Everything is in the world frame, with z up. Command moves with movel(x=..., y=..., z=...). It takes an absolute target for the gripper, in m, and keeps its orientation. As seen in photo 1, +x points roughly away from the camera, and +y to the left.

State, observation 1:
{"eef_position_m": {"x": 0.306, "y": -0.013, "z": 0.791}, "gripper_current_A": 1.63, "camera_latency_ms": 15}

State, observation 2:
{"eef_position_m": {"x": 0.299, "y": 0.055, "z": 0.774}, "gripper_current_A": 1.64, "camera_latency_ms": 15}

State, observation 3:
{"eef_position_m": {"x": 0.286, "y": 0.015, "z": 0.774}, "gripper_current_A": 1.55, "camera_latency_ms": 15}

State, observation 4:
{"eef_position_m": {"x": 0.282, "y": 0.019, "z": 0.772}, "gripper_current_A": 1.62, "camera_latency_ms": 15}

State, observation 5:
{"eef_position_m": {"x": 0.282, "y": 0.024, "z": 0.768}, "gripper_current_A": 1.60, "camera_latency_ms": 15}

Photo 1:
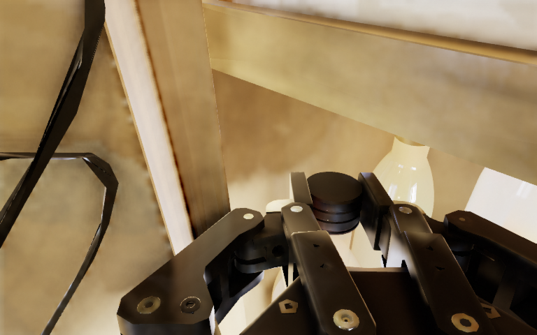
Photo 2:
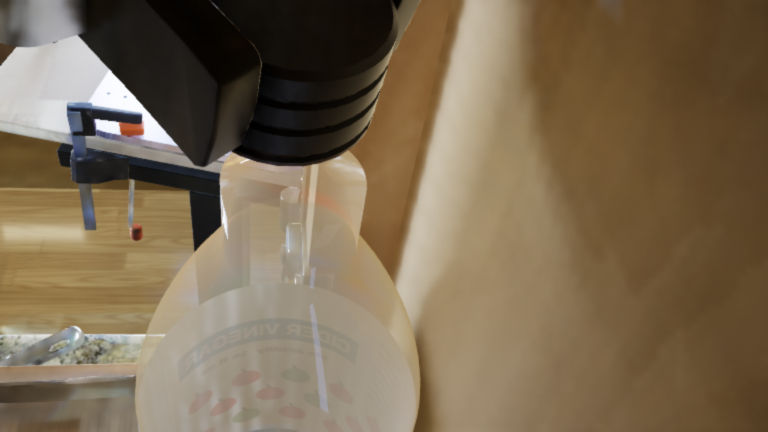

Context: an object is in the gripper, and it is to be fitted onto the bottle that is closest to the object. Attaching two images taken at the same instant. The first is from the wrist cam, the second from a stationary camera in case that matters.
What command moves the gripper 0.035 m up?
movel(x=0.282, y=0.024, z=0.803)
